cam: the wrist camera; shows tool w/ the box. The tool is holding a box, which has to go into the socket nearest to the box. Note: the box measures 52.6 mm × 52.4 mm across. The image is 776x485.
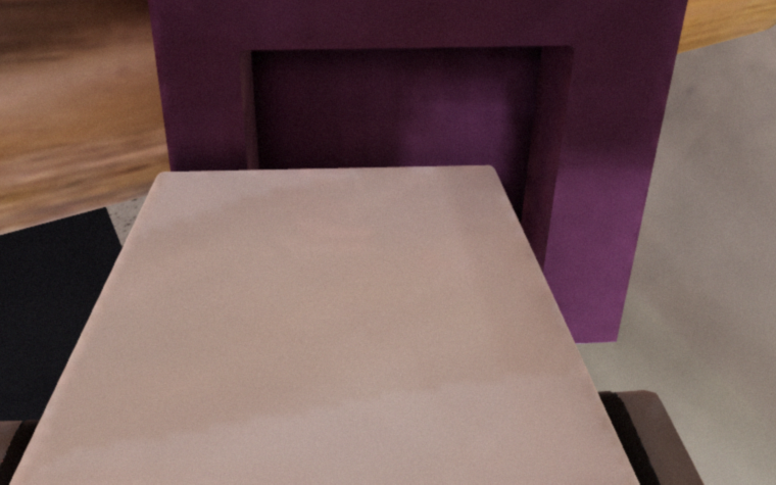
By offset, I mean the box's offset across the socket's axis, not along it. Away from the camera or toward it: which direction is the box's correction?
Toward the camera.
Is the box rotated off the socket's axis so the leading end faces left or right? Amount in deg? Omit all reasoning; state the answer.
0°
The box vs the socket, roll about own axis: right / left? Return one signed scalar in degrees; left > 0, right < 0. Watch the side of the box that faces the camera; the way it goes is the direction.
0
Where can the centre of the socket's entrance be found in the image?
(405, 192)
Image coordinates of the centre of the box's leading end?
(330, 297)
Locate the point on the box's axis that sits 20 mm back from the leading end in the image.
(330, 397)
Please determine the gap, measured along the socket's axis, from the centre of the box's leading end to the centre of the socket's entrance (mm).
10.4
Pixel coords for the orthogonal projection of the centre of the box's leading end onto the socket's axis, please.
(412, 227)
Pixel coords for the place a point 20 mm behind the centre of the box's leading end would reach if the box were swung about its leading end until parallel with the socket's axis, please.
(331, 397)
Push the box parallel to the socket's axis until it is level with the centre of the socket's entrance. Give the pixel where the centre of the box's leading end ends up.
(330, 258)
